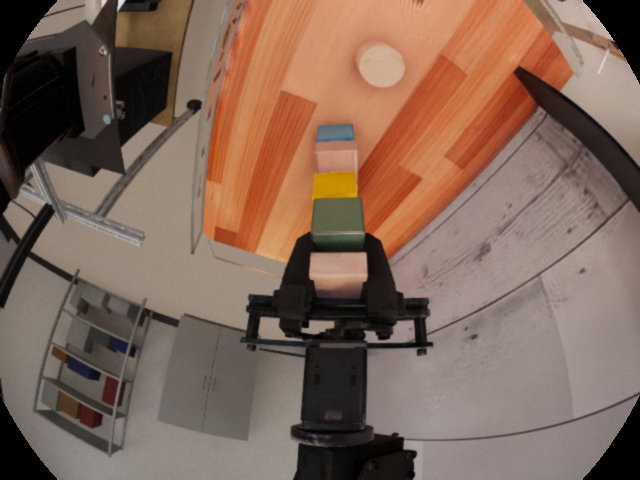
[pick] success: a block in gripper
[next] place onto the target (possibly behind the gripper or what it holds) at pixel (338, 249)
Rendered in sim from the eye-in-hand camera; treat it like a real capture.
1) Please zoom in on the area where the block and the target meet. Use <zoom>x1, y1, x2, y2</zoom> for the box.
<zoom>290, 220, 410, 340</zoom>
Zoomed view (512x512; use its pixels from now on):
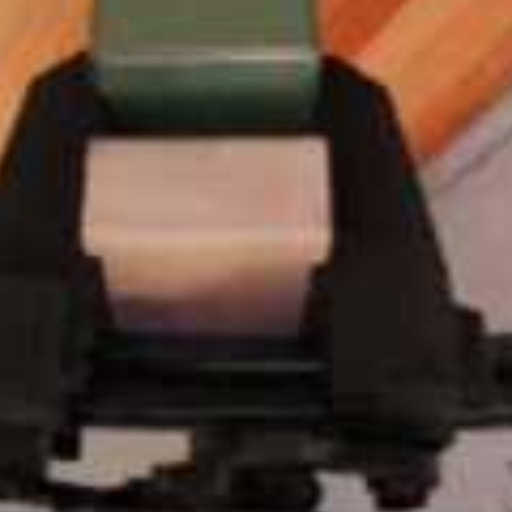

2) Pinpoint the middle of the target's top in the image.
[208, 124]

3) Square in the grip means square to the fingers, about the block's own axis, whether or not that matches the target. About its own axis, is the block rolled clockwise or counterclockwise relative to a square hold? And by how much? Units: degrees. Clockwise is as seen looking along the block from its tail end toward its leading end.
counterclockwise, 2°

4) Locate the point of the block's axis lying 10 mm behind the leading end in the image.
[208, 261]

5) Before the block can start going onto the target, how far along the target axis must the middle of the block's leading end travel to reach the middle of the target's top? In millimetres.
9 mm

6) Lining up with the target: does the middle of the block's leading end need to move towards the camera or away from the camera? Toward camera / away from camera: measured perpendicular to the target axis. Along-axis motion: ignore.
towards

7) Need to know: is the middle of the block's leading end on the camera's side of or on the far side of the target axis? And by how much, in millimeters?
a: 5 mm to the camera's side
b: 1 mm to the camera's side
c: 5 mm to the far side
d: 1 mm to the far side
c

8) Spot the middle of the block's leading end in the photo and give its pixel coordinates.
[209, 195]

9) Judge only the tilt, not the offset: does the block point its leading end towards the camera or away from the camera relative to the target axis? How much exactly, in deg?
towards, 1°

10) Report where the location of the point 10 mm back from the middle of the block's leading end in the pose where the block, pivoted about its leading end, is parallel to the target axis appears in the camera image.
[208, 260]

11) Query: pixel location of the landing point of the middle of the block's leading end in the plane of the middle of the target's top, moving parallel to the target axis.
[210, 144]

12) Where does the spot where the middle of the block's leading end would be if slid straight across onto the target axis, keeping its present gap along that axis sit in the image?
[207, 176]
